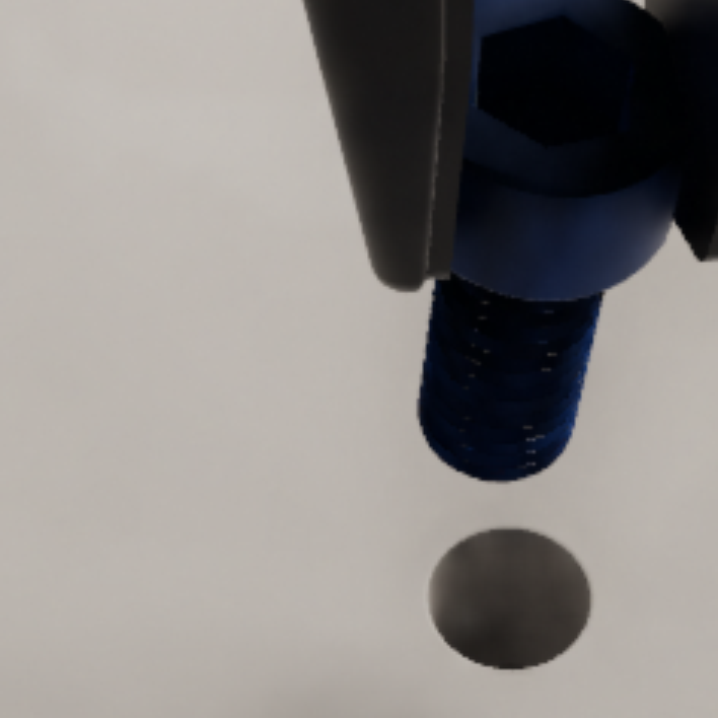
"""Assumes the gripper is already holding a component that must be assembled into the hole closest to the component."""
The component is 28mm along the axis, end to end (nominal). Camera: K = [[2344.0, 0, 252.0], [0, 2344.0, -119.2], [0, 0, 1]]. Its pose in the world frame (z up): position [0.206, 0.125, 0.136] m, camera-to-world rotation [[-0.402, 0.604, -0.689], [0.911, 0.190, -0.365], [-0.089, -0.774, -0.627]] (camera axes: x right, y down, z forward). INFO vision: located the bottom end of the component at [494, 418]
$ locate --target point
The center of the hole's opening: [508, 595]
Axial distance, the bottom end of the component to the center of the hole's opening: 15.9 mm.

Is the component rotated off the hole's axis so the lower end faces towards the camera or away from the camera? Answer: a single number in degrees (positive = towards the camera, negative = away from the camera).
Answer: -7
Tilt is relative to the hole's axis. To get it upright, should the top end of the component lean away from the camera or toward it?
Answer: away
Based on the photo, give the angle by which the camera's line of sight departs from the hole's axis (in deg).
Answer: 34
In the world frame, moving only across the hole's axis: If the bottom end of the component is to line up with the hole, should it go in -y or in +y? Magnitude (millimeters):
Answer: 0.4 mm +y
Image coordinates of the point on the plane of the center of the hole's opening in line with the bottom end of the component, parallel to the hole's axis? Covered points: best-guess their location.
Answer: [501, 595]
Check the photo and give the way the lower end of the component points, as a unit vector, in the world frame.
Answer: [-0.08, -0.15, -0.99]
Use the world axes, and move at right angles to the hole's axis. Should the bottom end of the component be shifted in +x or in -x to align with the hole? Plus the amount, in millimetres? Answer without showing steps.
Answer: 0.1 mm -x
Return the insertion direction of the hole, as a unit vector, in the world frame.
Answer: [0.00, 0.00, -1.00]
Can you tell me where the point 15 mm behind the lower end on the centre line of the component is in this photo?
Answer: [524, 254]
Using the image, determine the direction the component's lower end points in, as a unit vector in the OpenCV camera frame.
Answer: [-0.02, 0.69, 0.72]
